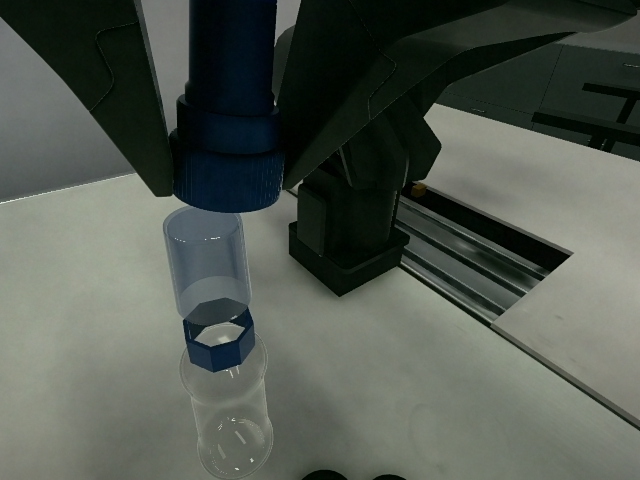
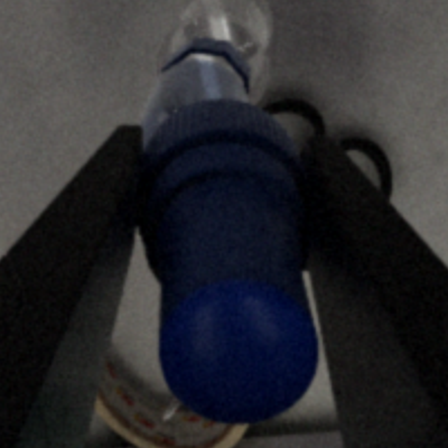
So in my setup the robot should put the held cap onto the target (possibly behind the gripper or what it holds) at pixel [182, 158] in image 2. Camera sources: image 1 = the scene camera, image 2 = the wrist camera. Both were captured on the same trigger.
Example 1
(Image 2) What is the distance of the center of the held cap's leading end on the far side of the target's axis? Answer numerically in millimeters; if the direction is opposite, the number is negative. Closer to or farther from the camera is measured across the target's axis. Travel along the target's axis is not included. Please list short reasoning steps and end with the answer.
Image 2: leading end at [220, 174], target at [182, 158]
Image 1: leading end at [227, 188], target at [202, 220]
Let g be the gap along the axis, d the offset away from image 2's camera, and s the offset to the right in image 2
s ≈ 7.2 mm
In image 2 it looks 0.5 mm out along the axis: 0.43 g + 0.9 d - 0.06 s = 0.5
In image 1 it looks 7.3 mm out along the axis: 0.86 g - 0.51 d - 0.04 s = 7.3
Solving: g = 7.4 mm, d = -2.5 mm
Answer: -2.5

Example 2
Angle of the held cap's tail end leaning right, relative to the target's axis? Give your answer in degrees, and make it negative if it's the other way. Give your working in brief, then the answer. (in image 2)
Leading end at [220, 174]
30 mm back along its center line: [230, 277]
If it were straight, that would be at [202, 276]
The difference has a component of 28.1 px right
At about 7.76 px/mm, that's 28.1 / 7.76 = 3.6 mm
Its tail end leans asin(3.6 / 30) = 7° that way, so its leading end points left
Answer: 7

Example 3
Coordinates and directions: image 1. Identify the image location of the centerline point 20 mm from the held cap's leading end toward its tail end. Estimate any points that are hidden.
[230, 111]

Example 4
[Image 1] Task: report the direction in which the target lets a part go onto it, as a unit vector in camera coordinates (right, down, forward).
[-0.05, 0.82, 0.57]

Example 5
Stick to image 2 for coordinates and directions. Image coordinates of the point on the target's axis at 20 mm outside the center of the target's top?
[165, 212]

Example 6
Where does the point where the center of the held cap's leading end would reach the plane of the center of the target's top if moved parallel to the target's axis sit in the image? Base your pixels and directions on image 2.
[223, 156]

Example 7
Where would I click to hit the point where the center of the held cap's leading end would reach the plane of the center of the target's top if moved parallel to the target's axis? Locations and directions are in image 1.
[229, 212]

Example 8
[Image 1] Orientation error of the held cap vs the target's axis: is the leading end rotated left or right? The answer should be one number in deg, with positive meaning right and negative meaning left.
-7
